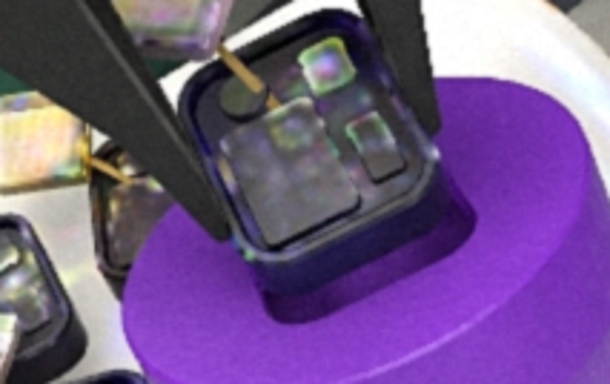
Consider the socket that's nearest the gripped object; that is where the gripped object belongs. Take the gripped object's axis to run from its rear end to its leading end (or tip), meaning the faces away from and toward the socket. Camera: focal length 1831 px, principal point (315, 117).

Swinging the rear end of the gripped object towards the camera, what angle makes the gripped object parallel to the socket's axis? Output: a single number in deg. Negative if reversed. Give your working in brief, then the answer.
If it were straight, the gripped object would be seen about 60° from end-on
It's seen about 34° from end-on
Its rear end leans 60 - 34 = 26° closer to the camera, so its leading end points farther from the camera
=> -26

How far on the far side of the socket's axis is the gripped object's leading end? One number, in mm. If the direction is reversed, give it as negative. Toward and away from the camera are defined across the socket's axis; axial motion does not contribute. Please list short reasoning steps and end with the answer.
Leading end at (320, 165), socket at (348, 220)
Gap along the axis ≈ 13.5 mm
Pushed straight in, it lands at (346, 221)
Its miss has a component of 0.5 px farther from the camera
Scale that way ≈ 2.76 px/mm
Offset = 0.5 / 2.76 = 0.2 mm
=> 0.2

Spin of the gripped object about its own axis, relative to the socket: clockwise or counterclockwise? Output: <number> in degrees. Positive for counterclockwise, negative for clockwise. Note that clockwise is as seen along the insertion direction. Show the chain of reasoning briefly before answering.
Across its leading end, its midline runs from (225, 213) to (415, 117)
Matched to the socket, that would run from (225, 214) to (415, 116)
So it's rolled about 1° clockwise
=> -1
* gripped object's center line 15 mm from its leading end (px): (299, 123)
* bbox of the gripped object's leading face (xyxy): [182, 27, 469, 315]
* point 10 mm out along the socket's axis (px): (329, 179)
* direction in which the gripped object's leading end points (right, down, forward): [0.26, 0.53, 0.81]
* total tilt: 26°
